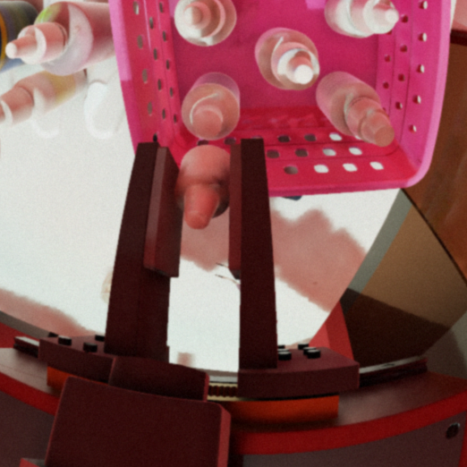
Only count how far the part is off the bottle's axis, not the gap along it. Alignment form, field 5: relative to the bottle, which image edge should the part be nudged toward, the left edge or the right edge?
Left edge
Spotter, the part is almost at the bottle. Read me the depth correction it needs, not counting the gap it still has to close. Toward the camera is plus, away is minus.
+3.3 mm
